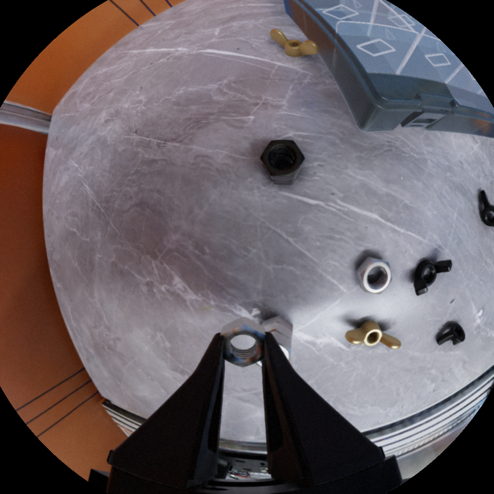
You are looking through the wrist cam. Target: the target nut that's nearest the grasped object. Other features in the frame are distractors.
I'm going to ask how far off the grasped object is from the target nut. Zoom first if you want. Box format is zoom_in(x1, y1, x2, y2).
zoom_in(140, 220, 320, 400)
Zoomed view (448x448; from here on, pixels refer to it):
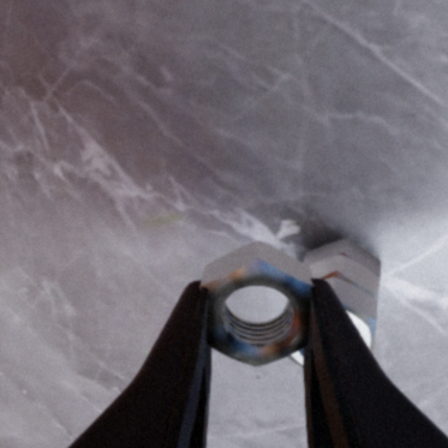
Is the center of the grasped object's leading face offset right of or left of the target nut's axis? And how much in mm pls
Left, 19.3 mm
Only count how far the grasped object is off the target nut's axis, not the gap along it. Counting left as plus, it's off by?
19.3 mm
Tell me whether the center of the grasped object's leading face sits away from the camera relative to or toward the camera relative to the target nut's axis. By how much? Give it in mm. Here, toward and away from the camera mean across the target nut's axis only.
Toward, 14.6 mm
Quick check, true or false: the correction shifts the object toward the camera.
False
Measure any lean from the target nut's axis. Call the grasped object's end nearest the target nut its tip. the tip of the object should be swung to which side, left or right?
right
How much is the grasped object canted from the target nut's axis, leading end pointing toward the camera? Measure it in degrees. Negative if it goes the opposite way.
-8
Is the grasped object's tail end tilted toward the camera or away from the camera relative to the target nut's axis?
Toward
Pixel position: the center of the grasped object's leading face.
[256, 292]
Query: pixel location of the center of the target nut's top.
[326, 341]
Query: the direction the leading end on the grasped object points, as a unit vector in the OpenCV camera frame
[-0.03, -0.02, 1.00]
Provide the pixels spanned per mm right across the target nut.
4.0
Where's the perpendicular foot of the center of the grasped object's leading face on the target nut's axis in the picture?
[321, 363]
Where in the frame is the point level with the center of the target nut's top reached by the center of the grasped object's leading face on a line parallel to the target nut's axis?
[266, 273]
